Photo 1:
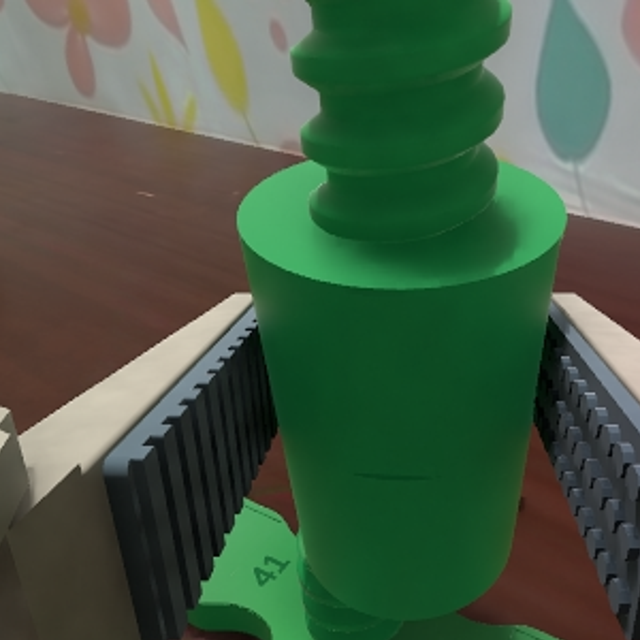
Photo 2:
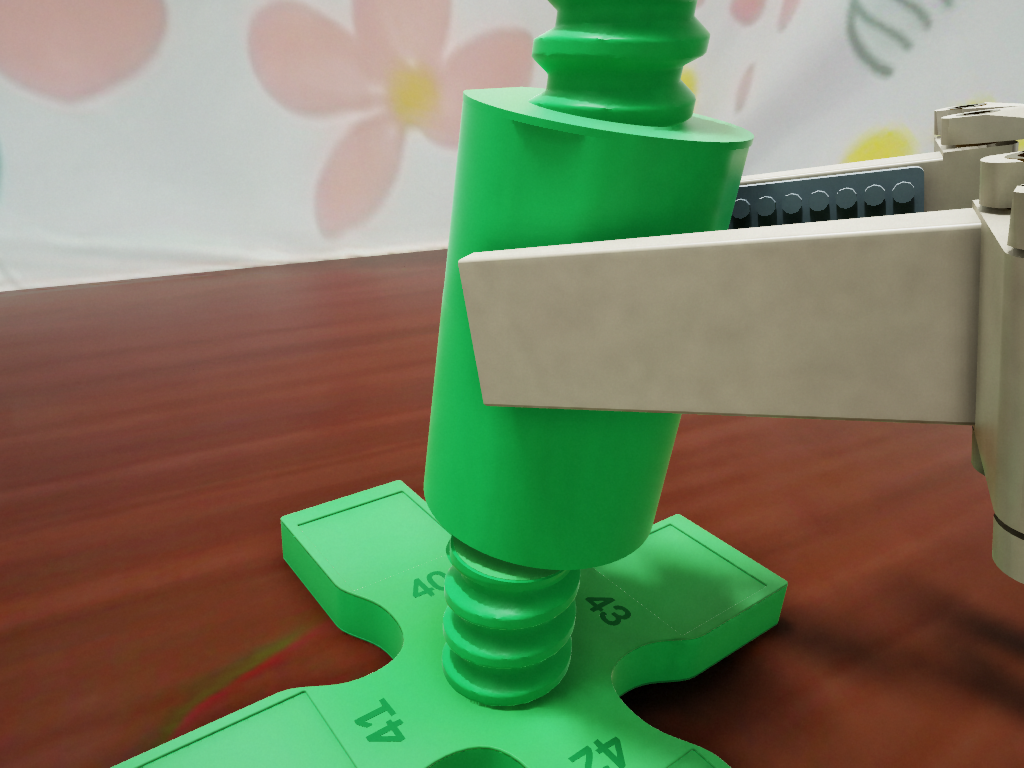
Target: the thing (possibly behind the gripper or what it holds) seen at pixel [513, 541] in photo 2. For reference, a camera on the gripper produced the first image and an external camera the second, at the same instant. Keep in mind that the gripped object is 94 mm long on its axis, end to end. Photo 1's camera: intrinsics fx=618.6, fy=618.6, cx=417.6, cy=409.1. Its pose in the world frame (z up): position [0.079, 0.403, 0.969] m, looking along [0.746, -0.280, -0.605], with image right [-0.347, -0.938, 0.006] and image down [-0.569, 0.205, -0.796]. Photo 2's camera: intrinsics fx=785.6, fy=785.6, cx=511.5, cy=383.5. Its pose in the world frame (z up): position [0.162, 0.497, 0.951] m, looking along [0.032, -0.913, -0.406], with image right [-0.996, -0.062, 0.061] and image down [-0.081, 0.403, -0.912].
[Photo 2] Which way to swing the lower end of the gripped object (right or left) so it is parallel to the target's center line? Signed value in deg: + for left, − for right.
-4
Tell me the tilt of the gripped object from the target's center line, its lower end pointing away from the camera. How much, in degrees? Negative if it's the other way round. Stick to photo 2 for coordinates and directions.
2
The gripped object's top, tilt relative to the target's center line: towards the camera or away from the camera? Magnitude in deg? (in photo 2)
2° towards
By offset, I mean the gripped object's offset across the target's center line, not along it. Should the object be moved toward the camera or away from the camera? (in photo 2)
toward the camera
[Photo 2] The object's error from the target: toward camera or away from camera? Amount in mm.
Away from camera, 11.4 mm.
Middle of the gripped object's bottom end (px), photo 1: (408,524)
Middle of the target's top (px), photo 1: (349,535)
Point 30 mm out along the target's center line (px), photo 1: (339,420)
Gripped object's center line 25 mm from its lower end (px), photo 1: (406,436)
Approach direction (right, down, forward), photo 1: [-0.01, 0.80, 0.60]
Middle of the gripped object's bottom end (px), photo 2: (539,493)
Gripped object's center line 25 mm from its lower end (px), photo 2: (561,370)
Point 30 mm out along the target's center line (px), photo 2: (525,381)
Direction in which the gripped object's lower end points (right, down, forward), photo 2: [-0.13, 0.89, 0.44]
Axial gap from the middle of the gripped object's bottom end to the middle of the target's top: 2.9 mm
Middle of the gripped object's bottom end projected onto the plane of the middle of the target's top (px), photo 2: (537,507)
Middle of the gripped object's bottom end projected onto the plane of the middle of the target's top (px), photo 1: (408,534)
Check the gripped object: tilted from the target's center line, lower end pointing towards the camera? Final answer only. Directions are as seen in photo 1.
No
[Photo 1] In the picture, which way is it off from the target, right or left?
right
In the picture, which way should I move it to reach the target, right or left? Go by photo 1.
left
